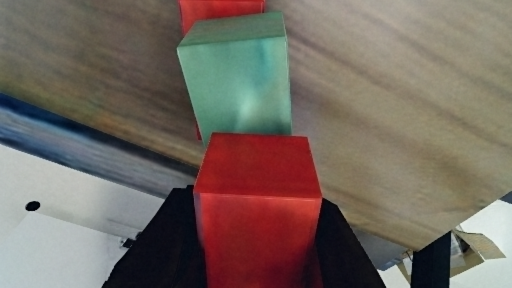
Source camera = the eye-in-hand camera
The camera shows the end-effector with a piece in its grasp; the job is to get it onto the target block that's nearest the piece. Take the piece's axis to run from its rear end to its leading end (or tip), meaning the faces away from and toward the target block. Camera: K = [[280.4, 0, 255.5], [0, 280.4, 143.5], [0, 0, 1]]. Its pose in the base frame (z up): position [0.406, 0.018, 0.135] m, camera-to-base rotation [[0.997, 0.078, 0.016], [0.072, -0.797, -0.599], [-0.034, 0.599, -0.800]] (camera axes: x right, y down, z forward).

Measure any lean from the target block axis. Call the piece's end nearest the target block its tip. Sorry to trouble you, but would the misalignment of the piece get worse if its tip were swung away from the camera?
Yes

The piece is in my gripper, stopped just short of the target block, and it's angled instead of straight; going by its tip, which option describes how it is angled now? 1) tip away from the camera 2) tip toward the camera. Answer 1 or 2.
1

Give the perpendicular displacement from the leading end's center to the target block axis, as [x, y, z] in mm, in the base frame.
[-5.8, 28.0, 0.0]

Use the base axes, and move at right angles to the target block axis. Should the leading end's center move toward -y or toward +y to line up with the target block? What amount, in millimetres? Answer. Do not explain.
28.0 mm +y

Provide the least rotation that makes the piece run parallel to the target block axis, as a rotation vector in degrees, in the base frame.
[8, 0, 0]

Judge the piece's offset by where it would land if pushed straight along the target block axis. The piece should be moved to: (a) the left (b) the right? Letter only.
a

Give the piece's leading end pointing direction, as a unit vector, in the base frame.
[0.00, -0.13, -0.99]

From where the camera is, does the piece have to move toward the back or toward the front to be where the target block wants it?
front

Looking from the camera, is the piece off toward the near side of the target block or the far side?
Far side

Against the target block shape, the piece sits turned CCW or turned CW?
CW

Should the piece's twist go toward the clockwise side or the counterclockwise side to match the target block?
counterclockwise

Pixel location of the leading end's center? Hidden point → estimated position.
(256, 204)

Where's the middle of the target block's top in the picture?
(245, 133)

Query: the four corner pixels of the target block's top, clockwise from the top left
(173, 47), (287, 34), (296, 194), (218, 198)

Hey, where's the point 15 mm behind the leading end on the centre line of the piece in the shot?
(255, 236)

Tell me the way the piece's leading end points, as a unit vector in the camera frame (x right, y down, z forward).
[0.03, -0.49, 0.87]

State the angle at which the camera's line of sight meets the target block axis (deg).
35

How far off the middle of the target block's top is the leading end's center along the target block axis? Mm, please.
5.5 mm

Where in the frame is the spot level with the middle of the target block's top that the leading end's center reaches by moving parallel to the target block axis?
(256, 193)

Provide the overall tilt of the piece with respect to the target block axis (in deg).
8

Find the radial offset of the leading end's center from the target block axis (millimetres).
28.6
